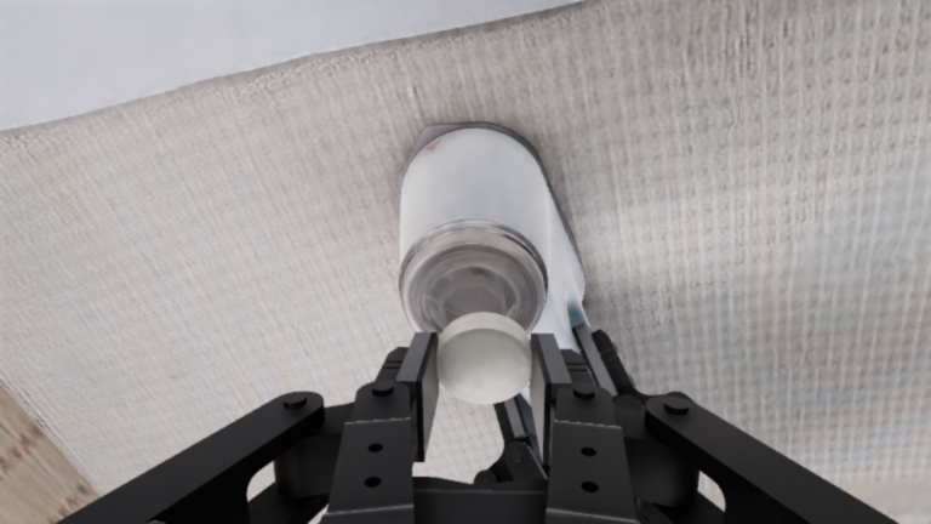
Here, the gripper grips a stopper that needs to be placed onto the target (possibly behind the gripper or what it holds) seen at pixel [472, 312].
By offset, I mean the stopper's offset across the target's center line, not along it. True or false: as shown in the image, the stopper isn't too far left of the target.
True

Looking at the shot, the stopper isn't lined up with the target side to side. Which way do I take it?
Left

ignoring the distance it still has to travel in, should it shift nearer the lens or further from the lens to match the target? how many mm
nearer the lens, 2.3 mm

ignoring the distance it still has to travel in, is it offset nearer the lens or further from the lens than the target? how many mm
further from the lens, 2.3 mm
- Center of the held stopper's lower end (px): [484, 351]
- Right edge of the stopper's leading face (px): [531, 352]
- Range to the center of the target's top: 17.9 cm
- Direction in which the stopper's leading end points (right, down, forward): [0.03, -0.48, 0.88]
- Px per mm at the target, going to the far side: 2.4
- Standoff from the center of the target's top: 18.4 mm
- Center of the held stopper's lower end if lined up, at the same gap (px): [471, 345]
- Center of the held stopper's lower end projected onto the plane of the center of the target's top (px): [483, 317]
